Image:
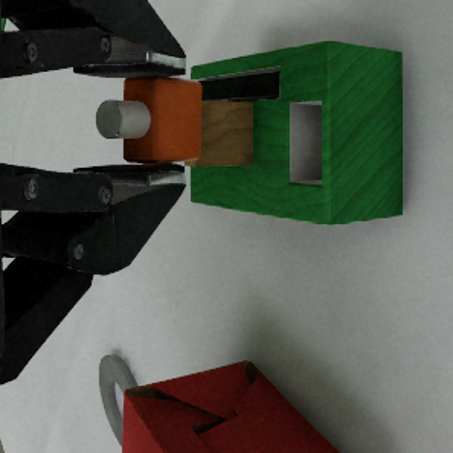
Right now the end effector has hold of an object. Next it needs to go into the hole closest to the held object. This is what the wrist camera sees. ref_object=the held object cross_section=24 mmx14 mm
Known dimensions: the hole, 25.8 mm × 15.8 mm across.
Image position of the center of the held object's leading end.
(186, 120)
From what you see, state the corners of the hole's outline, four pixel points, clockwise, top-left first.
(287, 101), (320, 99), (320, 186), (287, 183)
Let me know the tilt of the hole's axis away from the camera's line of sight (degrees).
51
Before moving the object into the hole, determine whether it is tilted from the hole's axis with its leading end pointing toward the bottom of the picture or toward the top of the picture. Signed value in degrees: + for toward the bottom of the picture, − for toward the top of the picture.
-1
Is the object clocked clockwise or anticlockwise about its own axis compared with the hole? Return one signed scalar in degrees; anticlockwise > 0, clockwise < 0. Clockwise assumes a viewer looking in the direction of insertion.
-2
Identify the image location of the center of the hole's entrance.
(303, 142)
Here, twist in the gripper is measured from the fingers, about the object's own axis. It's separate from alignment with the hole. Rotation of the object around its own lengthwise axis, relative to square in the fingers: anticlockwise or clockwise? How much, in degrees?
1° clockwise
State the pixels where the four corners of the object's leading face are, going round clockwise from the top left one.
(170, 83), (204, 82), (203, 158), (169, 156)
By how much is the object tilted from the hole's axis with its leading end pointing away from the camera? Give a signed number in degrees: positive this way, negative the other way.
+27
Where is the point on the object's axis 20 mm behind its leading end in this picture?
(146, 119)
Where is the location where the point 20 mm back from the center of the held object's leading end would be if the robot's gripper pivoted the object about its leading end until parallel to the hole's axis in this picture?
(127, 118)
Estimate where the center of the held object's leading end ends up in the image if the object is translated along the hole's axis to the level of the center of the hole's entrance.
(269, 122)
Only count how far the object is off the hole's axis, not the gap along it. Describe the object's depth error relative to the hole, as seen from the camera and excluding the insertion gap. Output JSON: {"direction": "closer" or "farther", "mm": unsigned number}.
{"direction": "farther", "mm": 18.3}
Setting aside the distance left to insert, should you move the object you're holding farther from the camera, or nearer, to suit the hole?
Nearer
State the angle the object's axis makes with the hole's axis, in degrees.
27
